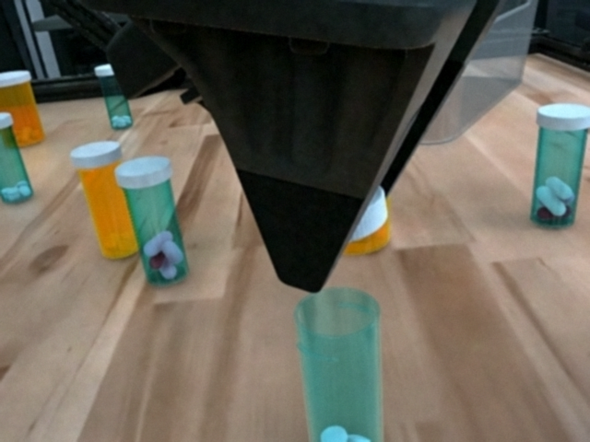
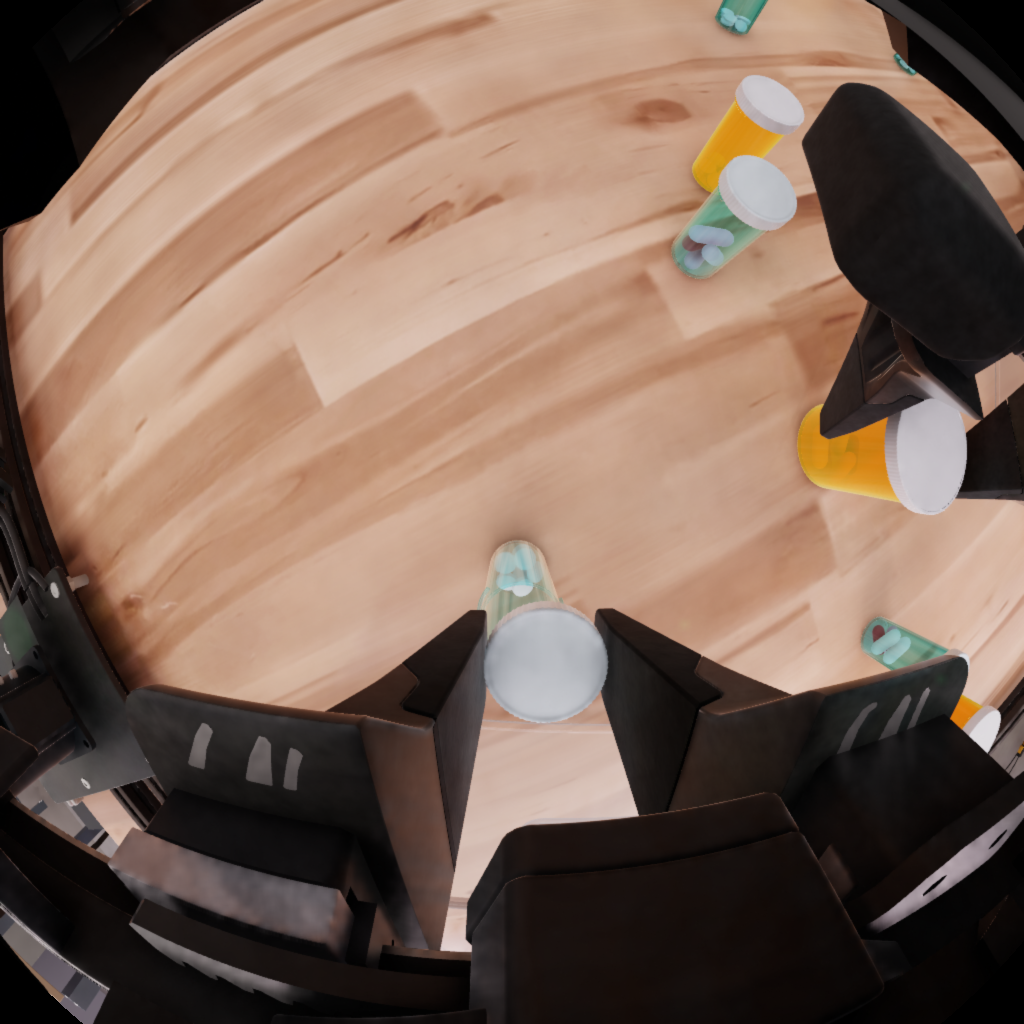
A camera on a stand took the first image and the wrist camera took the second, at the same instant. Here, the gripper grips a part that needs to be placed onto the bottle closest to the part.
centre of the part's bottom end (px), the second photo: [544, 658]
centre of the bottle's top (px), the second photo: [521, 622]
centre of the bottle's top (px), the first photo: [336, 310]
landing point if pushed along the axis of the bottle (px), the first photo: [340, 300]
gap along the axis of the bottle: 24.0 mm
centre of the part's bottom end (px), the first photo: [335, 222]
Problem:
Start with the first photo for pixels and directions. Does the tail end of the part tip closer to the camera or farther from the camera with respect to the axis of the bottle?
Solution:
farther
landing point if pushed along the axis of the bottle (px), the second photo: [538, 619]
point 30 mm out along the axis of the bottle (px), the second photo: [524, 673]
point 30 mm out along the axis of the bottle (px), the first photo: [329, 208]
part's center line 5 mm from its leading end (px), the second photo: [545, 665]
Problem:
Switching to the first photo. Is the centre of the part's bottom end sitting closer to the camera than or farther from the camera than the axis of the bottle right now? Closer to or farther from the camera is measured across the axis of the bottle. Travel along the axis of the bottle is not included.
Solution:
farther
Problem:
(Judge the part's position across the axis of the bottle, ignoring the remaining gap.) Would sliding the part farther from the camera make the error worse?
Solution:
Yes
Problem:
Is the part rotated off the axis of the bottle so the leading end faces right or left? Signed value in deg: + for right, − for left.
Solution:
6
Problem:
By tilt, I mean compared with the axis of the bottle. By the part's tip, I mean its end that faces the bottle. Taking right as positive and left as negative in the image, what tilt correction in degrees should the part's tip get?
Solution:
-6°
